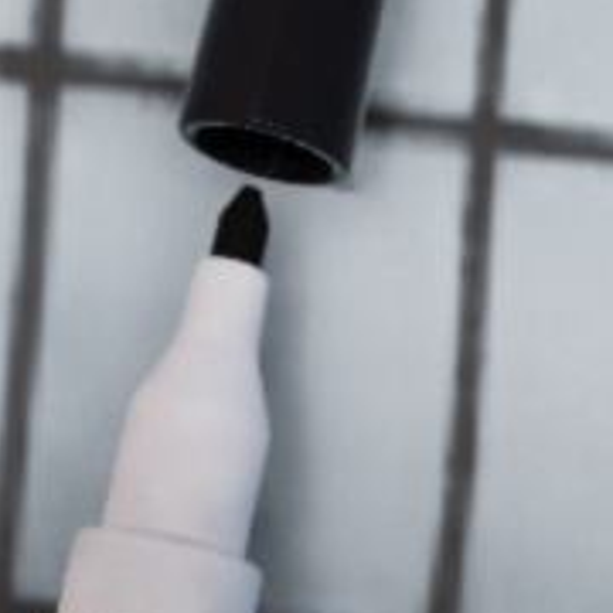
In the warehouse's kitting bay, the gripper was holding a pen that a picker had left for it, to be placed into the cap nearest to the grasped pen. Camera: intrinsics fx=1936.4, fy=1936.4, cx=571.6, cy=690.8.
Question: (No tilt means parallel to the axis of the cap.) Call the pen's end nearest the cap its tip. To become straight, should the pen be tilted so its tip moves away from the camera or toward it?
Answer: It should be tilted so its tip moves toward the camera.

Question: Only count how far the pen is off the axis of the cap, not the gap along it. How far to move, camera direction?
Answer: 2.7 mm away from the camera.
